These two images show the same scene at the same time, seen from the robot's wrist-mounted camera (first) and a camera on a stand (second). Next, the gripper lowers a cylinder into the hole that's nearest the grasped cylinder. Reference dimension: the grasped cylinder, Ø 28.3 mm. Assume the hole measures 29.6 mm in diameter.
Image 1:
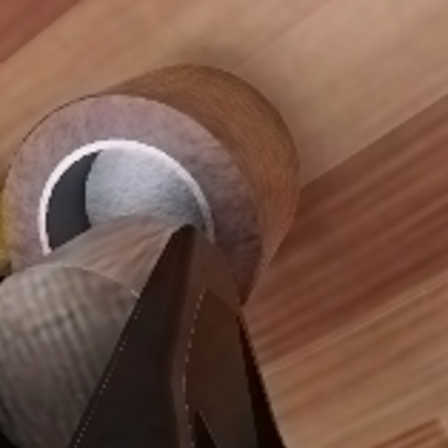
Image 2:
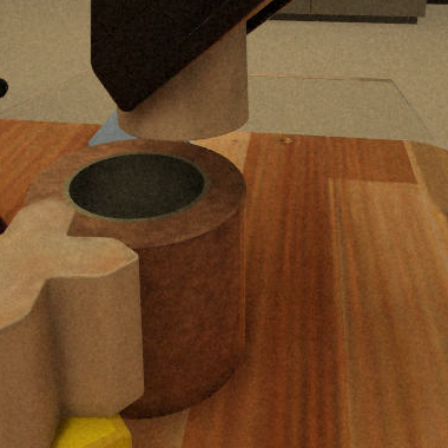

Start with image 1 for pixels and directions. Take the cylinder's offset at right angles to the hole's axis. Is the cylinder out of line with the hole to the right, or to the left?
right

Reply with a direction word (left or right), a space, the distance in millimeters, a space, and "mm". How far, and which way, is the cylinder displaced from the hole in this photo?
right 9.0 mm

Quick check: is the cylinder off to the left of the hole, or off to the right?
It's off to the right.

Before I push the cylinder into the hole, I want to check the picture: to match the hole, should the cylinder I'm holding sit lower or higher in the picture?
higher

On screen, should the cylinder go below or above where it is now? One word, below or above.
above

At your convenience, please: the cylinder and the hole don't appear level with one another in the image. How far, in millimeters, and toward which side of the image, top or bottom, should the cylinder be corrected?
Toward the top, 5.7 mm

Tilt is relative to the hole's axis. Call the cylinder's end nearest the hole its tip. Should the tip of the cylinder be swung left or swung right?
It should be swung right.

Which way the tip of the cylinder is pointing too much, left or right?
It points too much to the left.

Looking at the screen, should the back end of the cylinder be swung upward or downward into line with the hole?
downward

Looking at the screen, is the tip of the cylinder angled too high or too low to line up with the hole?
Too low

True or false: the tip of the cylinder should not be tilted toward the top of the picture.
False
